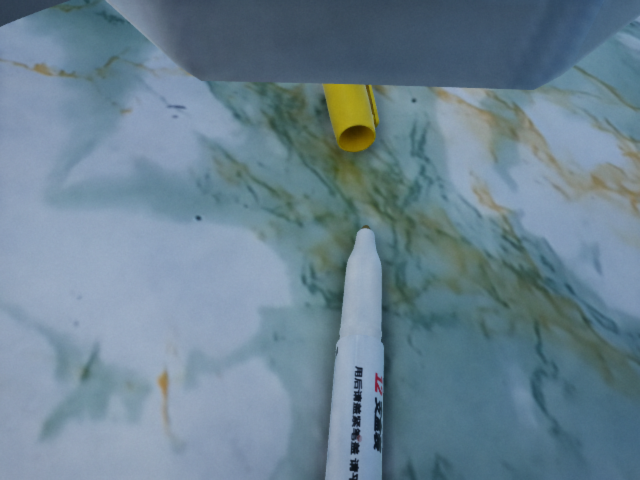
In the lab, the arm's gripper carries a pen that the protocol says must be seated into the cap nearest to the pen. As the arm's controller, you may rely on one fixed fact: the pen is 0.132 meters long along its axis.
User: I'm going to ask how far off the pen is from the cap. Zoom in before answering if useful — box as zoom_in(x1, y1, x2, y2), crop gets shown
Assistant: zoom_in(220, 100, 510, 390)
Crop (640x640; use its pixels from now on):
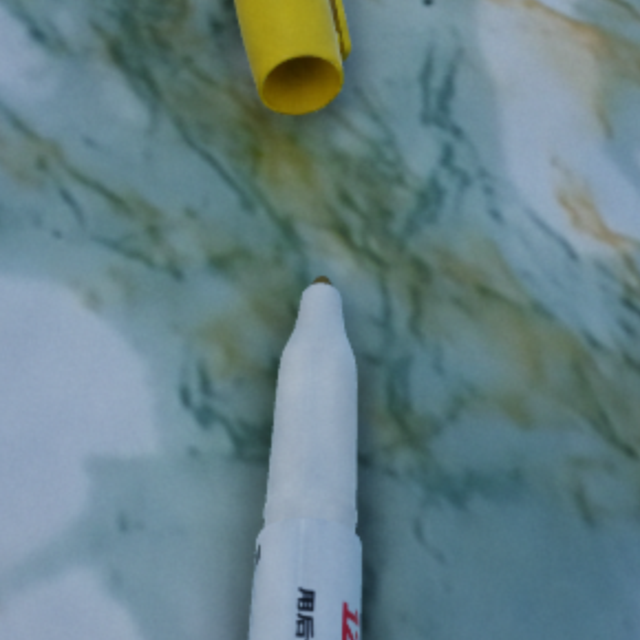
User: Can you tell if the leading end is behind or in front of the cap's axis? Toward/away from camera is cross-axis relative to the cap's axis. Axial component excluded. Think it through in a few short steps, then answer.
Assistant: Leading end at [322, 277], cap at [301, 85]
Gap along the axis ≈ 27.4 mm
Pushed straight in, it lands at [283, 100]
Its miss has a component of 10.6 px away from the viewer
Scale that way ≈ 5.79 px/mm
Offset = 10.6 / 5.79 = 1.8 mm
Answer: Behind
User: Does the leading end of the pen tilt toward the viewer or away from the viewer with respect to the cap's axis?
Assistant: Away
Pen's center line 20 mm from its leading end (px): [314, 430]
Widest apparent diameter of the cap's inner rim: 77 px
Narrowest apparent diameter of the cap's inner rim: 54 px
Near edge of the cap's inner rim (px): [295, 58]
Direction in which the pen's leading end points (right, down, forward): [0.09, -0.79, 0.61]
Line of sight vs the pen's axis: 51°
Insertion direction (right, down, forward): [-0.13, -0.80, 0.58]
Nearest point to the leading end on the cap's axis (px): [343, 262]
